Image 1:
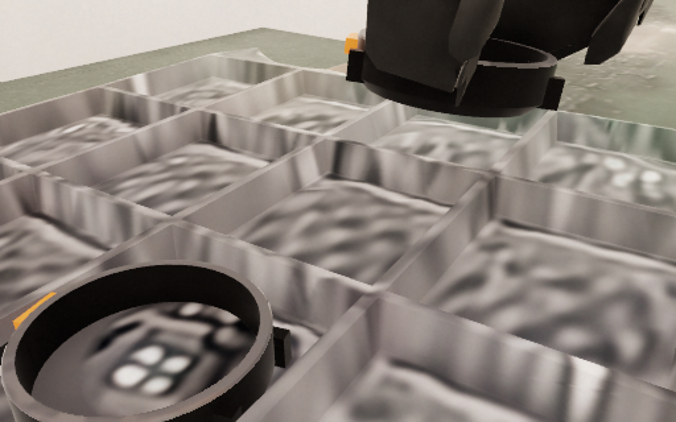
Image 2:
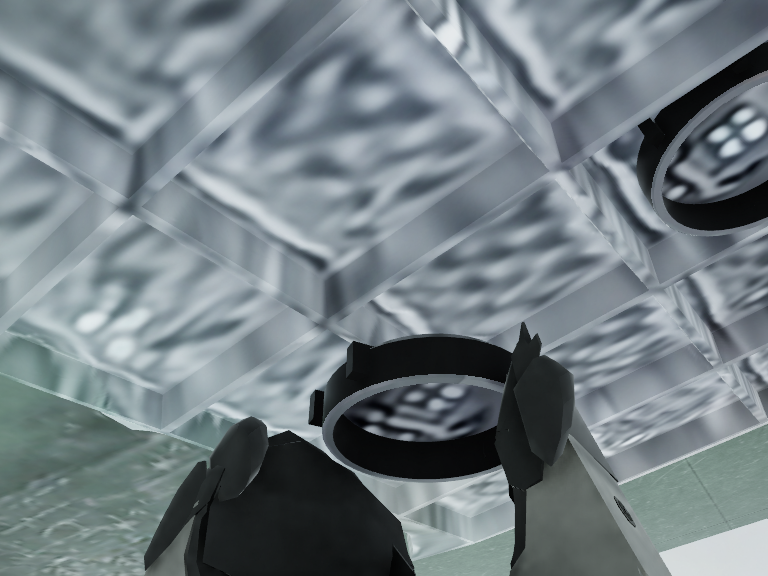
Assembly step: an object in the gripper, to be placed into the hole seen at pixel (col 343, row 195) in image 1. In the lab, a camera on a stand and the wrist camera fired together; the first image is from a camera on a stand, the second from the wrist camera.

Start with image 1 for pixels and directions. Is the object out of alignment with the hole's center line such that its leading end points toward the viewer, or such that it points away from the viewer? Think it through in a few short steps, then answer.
If it were straight, the object would be seen about 74° from end-on
It's seen about 78° from end-on
Its rear end leans 78 - 74 = 4° away from the viewer, so its leading end points toward the viewer
Final answer: toward

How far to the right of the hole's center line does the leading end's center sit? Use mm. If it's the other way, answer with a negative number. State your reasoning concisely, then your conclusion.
Leading end at (446, 93), hole at (343, 195)
Gap along the axis ≈ 28.4 mm
Pushed straight in, it lands at (438, 197)
Its miss has a component of 95.2 px to the right
Scale that way ≈ 3.74 px/mm
Offset = 95.2 / 3.74 = 25.5 mm
Final answer: 25.5
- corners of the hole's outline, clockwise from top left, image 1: (180, 219), (325, 139), (485, 174), (372, 286)
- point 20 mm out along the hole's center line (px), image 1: (343, 124)
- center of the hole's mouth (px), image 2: (496, 306)
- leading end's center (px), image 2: (430, 388)
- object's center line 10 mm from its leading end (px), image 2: (432, 428)
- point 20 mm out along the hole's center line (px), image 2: (516, 367)
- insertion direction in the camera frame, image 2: [-0.14, -0.74, 0.66]
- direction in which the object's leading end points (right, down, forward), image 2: [-0.01, -0.76, 0.65]
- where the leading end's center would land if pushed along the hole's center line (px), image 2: (409, 293)

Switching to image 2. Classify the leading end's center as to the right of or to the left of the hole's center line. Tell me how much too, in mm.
20.7 mm left
